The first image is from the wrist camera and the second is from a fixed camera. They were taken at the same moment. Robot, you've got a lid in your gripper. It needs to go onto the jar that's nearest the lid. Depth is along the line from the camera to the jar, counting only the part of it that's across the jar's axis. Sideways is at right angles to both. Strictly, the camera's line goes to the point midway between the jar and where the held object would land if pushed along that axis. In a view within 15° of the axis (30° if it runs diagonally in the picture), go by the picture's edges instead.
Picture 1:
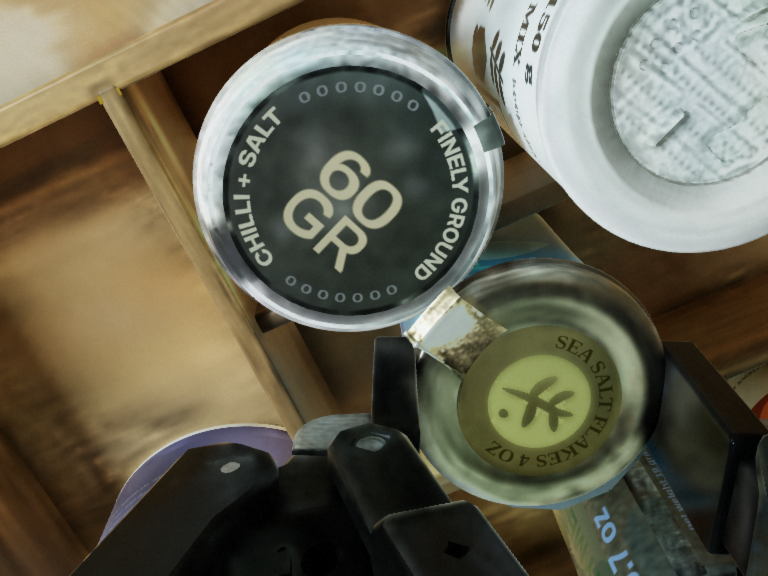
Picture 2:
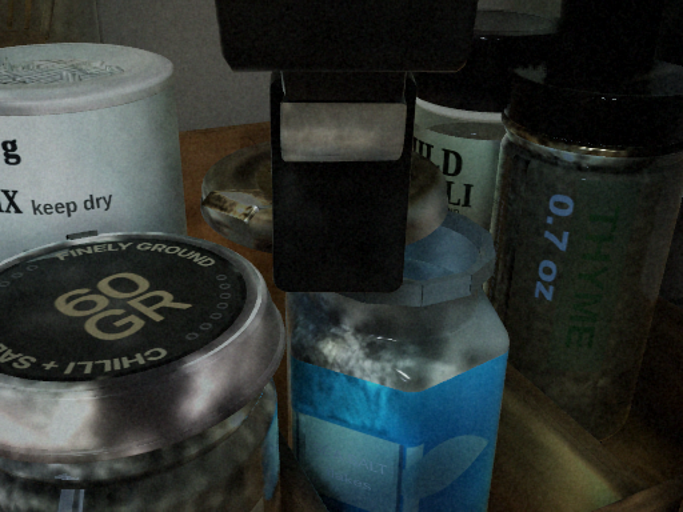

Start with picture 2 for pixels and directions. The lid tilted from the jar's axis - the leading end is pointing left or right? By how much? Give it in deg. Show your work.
Leading end at (324, 202)
10 mm back along its center line: (324, 155)
If it were straight, that would be at (325, 155)
The difference has a component of 0.4 px left
At about 5.12 px/mm, that's 0.4 / 5.12 = 0.1 mm
Its rear end leans asin(0.1 / 10) = 1° that way, so its leading end points right
So: 1° right
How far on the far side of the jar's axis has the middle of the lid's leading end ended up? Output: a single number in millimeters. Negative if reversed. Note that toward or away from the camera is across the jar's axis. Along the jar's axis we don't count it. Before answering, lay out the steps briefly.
Picture 2: leading end at (324, 202), jar at (396, 238)
Picture 1: leading end at (531, 380), jar at (553, 423)
Let g be the gap along the axis, d the offset away from picture 2's camera, and s the offset to the right in picture 2
s ≈ -15.2 mm
In picture 2 it looks 6.4 mm out along the axis: 0.9 g + 0.43 d + 0.02 s = 6.4
In picture 1 it looks -0.2 mm across the axis (right is positive): 0.87 d - 0.49 s = -0.2
Solving: g = 11.6 mm, d = -8.8 mm
So: -8.8
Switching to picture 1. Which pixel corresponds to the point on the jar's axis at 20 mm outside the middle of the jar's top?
(578, 476)
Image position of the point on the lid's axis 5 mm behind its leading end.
(537, 393)
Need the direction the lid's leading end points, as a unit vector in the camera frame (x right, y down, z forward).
[-0.04, -0.34, 0.94]
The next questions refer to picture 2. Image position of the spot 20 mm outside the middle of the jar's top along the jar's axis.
(401, 150)
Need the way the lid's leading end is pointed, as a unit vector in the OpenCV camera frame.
[-0.01, 0.88, 0.47]
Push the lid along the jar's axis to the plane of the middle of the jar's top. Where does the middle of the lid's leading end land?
(324, 254)
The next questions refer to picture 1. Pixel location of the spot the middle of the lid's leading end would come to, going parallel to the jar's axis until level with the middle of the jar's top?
(519, 355)
